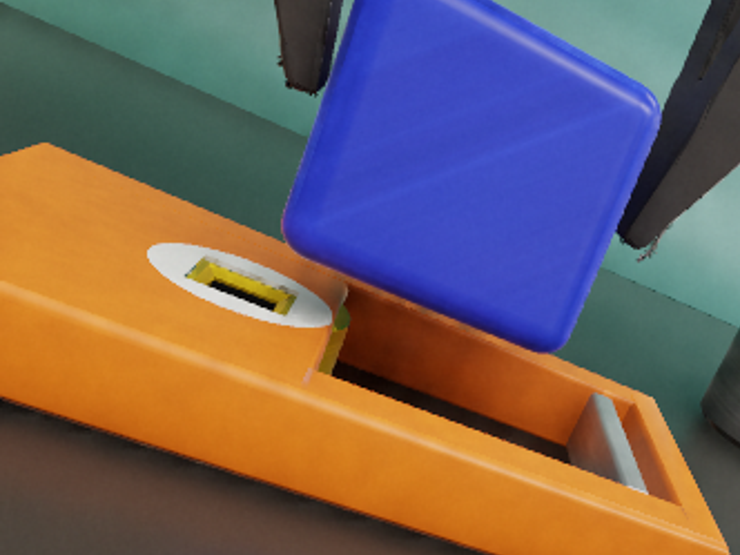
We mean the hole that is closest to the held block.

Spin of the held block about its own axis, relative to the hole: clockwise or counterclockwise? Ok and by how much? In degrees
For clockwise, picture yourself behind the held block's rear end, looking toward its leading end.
0°
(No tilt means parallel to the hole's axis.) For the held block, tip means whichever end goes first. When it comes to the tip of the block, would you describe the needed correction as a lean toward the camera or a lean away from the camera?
Away
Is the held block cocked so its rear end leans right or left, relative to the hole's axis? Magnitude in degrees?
1° left
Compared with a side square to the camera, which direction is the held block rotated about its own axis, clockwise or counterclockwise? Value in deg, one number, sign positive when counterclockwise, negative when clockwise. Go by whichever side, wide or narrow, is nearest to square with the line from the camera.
3
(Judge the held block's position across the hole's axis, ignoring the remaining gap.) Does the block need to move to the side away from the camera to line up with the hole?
No
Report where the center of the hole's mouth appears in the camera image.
(505, 388)
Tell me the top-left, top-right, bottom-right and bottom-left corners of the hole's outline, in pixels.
(347, 282), (634, 401), (680, 505), (311, 368)
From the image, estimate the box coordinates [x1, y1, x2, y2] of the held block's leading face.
[276, 219, 554, 365]
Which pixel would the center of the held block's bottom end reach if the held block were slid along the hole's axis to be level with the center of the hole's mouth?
(404, 338)
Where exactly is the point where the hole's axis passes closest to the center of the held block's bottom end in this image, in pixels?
(526, 339)
